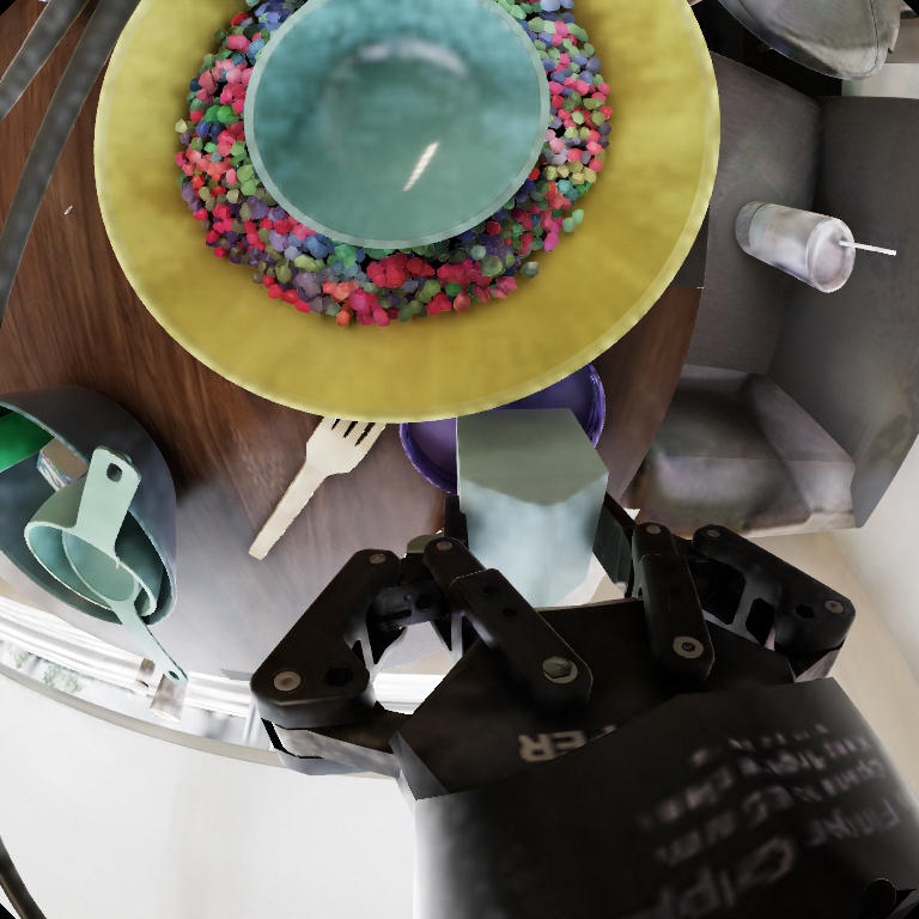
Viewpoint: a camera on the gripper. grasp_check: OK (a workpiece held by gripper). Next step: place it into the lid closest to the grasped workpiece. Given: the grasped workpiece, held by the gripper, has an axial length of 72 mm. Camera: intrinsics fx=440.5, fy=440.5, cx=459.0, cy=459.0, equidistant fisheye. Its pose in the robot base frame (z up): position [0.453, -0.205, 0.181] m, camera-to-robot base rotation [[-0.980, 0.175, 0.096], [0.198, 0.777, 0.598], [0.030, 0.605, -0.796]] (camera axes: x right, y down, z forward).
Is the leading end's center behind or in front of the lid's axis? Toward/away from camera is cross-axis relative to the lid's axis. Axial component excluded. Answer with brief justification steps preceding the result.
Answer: Leading end at (511, 459), lid at (504, 425)
Gap along the axis ≈ 4.5 mm
Pushed straight in, it lands at (510, 453)
Its miss has a component of 29.5 px away from the viewer
Scale that way ≈ 1.78 px/mm
Offset = 29.5 / 1.78 = 16.6 mm
=> Behind

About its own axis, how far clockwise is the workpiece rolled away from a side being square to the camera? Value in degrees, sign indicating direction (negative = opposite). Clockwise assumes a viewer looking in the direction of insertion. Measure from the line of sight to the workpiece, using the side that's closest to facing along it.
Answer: 16

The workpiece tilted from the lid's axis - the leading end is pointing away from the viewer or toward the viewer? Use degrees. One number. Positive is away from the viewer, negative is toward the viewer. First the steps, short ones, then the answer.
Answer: If it were straight, the workpiece would be seen about 38° from end-on
It's seen about 31° from end-on
Its tail end leans 38 - 31 = 7° toward the viewer, so its leading end points away from the viewer
=> 7

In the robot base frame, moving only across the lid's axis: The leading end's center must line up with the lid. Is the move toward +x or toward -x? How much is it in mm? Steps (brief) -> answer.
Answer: Move to the right ≈ -0.1 mm, along [-1.00, -0.03, 0.00]
Move away from the viewer ≈ -16.6 mm, along [-0.03, 1.00, 0.00]
x: -0.1 × -1.0 + -16.6 × -0.03 = 0.6 mm
=> 0.6 mm +x

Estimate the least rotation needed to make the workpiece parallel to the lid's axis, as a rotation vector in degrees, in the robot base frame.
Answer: [-7, 2, 0]

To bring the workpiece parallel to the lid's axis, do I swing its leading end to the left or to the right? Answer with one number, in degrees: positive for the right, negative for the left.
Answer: 2

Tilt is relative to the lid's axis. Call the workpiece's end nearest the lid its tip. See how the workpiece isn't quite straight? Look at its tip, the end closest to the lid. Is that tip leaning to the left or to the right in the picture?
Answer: Left

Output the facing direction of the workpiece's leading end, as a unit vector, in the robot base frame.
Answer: [0.03, 0.13, -0.99]

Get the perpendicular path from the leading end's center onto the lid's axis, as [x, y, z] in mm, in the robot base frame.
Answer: [0.6, -16.6, 0.0]

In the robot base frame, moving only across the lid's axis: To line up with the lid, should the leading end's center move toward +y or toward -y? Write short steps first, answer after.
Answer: Move to the right ≈ -0.1 mm, along [-1.00, -0.03, 0.00]
Move away from the viewer ≈ -16.6 mm, along [-0.03, 1.00, 0.00]
y: -0.1 × -0.03 + -16.6 × 1.0 = -16.6 mm
=> -y
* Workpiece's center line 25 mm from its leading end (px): (520, 489)
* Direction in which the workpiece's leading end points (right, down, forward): [-0.04, -0.49, 0.87]
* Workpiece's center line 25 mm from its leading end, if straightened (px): (519, 496)
